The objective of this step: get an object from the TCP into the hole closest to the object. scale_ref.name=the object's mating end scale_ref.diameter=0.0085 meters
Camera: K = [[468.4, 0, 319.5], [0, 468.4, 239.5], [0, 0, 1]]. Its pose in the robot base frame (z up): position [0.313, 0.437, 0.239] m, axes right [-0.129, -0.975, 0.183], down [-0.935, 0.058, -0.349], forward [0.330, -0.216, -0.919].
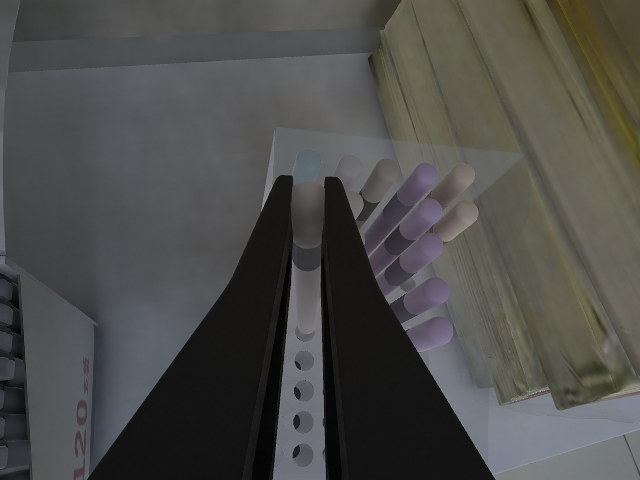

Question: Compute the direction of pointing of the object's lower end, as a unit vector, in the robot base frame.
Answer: [-0.04, -0.15, -0.99]
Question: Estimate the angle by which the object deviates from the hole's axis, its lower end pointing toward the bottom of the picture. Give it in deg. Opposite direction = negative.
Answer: +1
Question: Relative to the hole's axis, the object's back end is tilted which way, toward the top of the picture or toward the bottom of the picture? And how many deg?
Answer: Up, 1 degree
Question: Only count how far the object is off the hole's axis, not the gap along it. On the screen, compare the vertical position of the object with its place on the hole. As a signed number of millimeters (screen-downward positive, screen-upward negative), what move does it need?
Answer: +1.6 mm
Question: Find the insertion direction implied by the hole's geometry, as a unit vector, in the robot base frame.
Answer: [0.00, 0.00, -1.00]
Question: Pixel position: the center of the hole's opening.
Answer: x=304, y=331
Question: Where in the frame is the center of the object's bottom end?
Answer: x=306, y=325
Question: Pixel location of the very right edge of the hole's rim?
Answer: x=314, y=332
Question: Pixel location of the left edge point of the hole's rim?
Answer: x=295, y=331
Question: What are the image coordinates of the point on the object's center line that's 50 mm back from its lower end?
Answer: x=307, y=299
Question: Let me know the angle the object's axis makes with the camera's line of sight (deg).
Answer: 11 degrees
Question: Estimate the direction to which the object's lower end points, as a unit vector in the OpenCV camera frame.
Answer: [-0.03, 0.37, 0.93]
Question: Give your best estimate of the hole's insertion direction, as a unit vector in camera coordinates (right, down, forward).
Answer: [-0.18, 0.35, 0.92]
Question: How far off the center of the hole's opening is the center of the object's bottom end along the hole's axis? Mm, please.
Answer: Hard to tell when looking along the axis: probably 0 to 20 mm. A side view would help.
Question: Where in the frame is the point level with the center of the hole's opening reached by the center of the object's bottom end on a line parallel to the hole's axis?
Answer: x=304, y=328
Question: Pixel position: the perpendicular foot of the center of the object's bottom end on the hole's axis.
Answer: x=307, y=329
